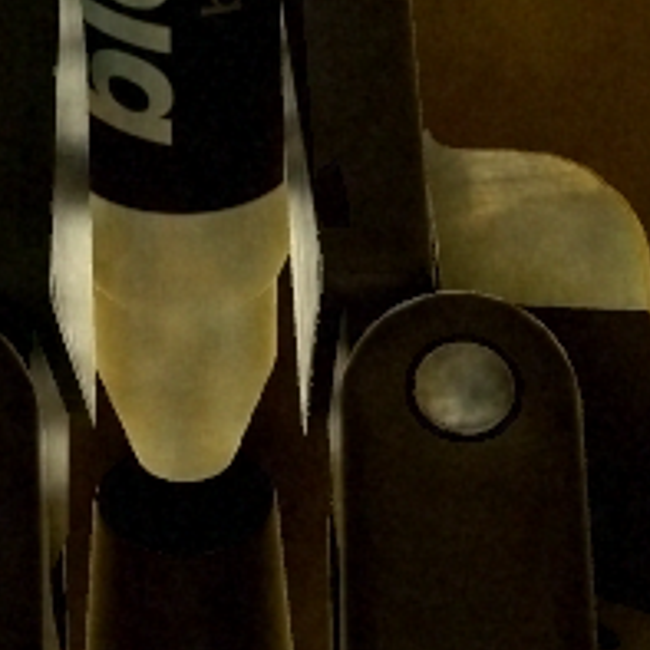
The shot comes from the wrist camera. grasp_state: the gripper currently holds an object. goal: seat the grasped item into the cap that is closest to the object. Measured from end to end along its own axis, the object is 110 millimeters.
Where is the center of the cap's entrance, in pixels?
[185, 498]
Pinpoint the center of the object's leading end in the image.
[185, 449]
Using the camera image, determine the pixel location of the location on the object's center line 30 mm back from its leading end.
[181, 133]
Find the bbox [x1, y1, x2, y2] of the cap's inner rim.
[97, 443, 272, 557]
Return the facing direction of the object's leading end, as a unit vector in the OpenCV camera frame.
[0.02, 0.86, 0.52]
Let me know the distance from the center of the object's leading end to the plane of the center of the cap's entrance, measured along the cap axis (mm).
7.1 mm
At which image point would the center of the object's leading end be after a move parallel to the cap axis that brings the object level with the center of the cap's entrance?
[187, 517]
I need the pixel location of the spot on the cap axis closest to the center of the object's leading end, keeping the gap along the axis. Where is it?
[183, 431]
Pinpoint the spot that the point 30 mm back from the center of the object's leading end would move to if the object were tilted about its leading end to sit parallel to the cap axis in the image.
[178, 128]
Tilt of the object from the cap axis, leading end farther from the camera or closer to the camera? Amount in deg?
Farther, 1°
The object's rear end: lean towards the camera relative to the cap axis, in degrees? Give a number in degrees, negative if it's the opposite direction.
1
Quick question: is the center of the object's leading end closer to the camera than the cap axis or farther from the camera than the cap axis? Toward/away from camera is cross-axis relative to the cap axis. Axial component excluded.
Closer
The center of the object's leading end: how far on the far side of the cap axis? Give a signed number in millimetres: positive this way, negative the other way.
-2.4
